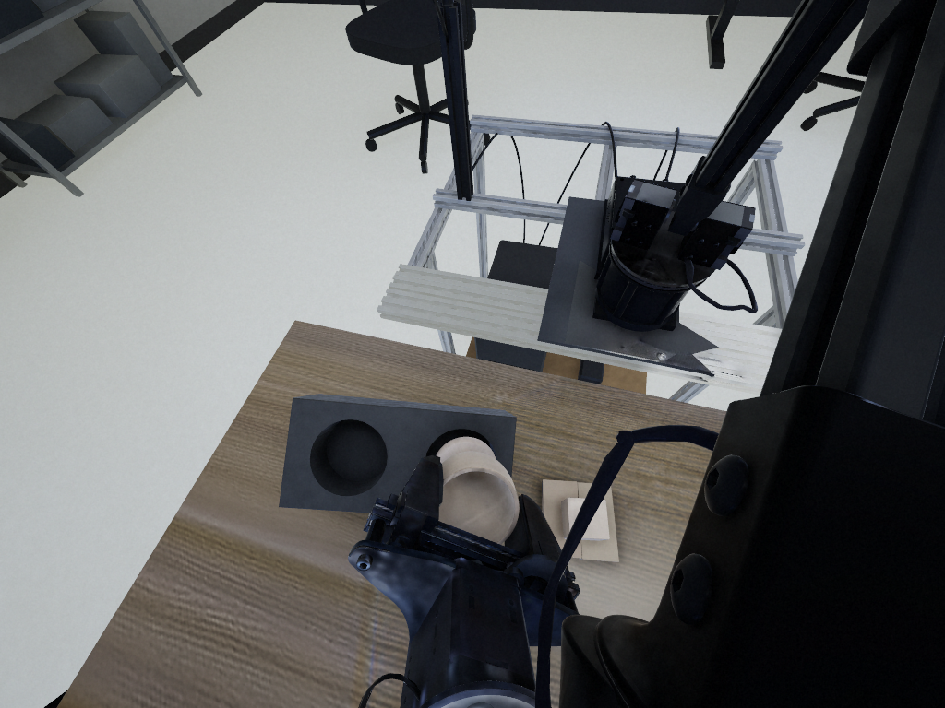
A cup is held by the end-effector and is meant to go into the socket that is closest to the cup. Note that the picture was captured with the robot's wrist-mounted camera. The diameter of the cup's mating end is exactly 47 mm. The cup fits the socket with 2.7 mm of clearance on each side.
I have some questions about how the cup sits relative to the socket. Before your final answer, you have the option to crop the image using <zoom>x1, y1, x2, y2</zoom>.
<zoom>390, 380, 520, 510</zoom>
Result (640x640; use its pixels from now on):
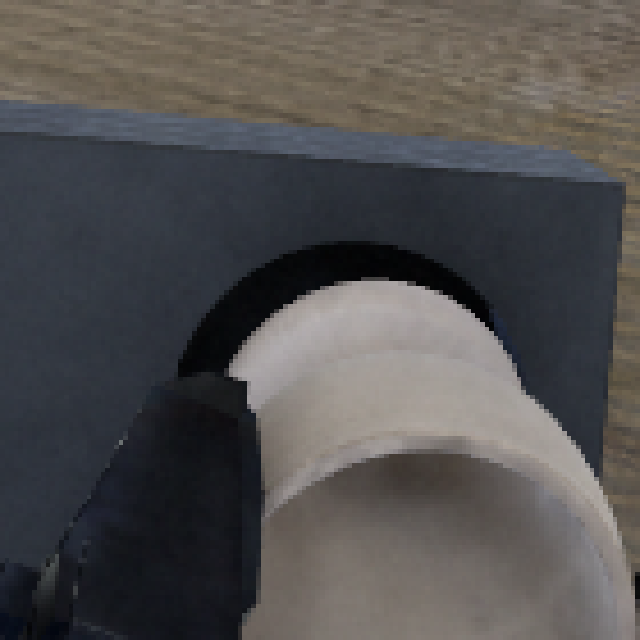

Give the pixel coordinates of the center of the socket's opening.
(350, 424)

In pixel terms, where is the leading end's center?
(368, 430)

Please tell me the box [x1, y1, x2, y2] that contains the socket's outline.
[167, 242, 530, 610]

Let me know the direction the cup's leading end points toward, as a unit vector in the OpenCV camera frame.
[-0.11, -0.08, 0.99]

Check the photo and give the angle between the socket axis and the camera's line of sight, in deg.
14°

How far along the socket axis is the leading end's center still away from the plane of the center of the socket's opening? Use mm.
Hard to tell when looking along the axis: about 0 to 25 mm. A look from the side would help.

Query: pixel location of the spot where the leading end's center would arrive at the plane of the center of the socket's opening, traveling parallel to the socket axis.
(363, 406)

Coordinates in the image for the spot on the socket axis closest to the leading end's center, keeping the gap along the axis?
(355, 450)

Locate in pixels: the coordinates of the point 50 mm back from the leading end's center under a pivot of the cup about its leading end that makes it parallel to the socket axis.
(397, 550)

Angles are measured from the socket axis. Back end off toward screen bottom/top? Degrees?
Toward screen bottom, 8°

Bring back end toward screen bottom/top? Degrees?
Toward screen top, 8°

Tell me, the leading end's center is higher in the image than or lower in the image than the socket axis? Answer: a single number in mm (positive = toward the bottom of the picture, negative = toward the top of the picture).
-2.6

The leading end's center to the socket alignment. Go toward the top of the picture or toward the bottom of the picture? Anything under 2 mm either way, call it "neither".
Down

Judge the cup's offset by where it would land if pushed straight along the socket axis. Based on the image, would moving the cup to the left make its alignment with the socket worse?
No

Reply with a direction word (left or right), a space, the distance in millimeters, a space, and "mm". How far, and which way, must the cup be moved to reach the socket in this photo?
left 1.8 mm

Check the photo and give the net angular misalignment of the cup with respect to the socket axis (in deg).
8°

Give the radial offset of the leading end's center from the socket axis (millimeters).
3.2 mm
